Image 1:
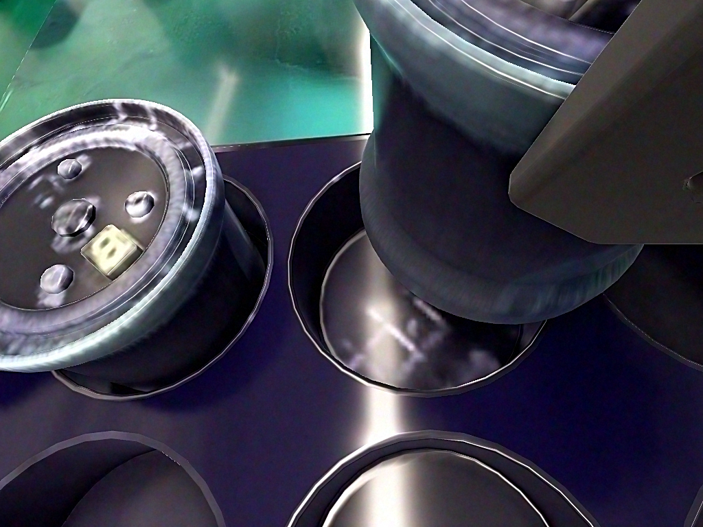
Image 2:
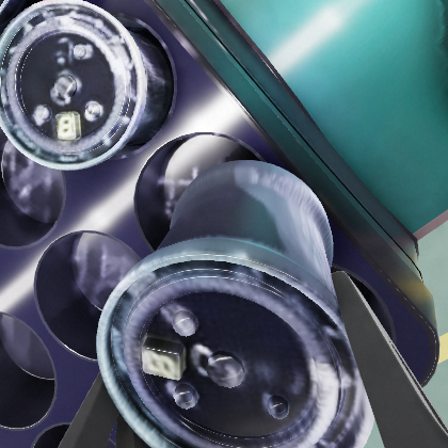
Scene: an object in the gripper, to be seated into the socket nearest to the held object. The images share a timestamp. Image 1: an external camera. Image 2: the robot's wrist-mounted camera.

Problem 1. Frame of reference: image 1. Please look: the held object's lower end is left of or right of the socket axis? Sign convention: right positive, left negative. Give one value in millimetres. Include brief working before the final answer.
Leading end at (490, 198), socket at (416, 255)
Gap along the axis ≈ 7.5 mm
Pushed straight in, it lands at (486, 213)
Its miss has a component of 61.8 px right
Scale that way ≈ 3.62 px/mm
Offset = 61.8 / 3.62 = 17.1 mm
So: 17.1
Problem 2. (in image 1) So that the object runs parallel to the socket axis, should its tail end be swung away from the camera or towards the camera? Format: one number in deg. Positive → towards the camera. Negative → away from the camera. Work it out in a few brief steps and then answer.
Leading end at (490, 198)
50 mm back along its center line: (567, 39)
If it were straight, that would be at (540, 22)
The difference has a component of 13.4 px towards the camera
At about 3.97 px/mm, that's 13.4 / 3.97 = 3.4 mm
Its tail end leans asin(3.4 / 50) = 4° that way, so its leading end points away from the camera
So: -4
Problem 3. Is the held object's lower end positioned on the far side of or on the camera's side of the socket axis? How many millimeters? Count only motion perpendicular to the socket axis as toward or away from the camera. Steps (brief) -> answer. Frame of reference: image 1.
Image 1: leading end at (490, 198), socket at (416, 255)
Image 2: leading end at (249, 231), socket at (204, 206)
Let g be the gap along the axis, d the offset away from image 1's camera, and s the offset to the right in image 1
s ≈ 17.1 mm
In image 1 it looks 15.9 mm out along the axis: 0.47 g + 0.87 d - 0.14 s = 15.9
In image 2 it looks -1.4 mm out along the axis: 0.4 g - 0.77 d + 0.5 s = -1.4
Solving: g = 7.6 mm, d = 16.9 mm
So: far side, 16.9 mm
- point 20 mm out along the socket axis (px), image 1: (417, 216)
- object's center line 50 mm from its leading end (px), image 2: (234, 313)
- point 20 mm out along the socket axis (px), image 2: (195, 222)
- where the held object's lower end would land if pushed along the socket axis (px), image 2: (250, 224)
